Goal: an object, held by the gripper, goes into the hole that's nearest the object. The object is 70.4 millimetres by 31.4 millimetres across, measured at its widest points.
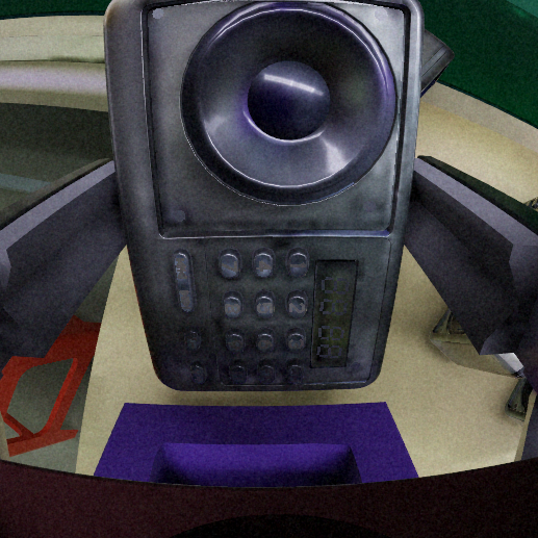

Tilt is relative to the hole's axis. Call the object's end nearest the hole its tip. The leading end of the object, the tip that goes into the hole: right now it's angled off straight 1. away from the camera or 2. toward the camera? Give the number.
1
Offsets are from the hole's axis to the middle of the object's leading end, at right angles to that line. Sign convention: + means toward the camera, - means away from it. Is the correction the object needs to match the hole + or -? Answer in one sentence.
The correction is +.
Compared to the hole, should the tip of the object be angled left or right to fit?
Left.
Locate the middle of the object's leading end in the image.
[267, 365]
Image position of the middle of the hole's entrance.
[254, 478]
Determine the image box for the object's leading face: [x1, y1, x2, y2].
[171, 340, 364, 394]
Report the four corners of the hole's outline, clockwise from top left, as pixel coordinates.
[159, 442], [350, 441], [370, 510], [140, 512]
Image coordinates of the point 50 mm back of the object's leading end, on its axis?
[264, 221]
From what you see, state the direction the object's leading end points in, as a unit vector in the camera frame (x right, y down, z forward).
[0.00, 0.85, 0.52]
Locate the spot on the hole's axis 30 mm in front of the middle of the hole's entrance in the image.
[252, 411]
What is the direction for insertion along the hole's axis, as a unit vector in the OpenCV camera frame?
[-0.02, 0.92, 0.38]
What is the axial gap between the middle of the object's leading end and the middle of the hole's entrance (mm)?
33.9 mm
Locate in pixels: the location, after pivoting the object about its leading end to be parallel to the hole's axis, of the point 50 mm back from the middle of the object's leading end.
[268, 213]
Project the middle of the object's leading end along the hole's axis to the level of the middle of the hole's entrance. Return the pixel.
[267, 440]
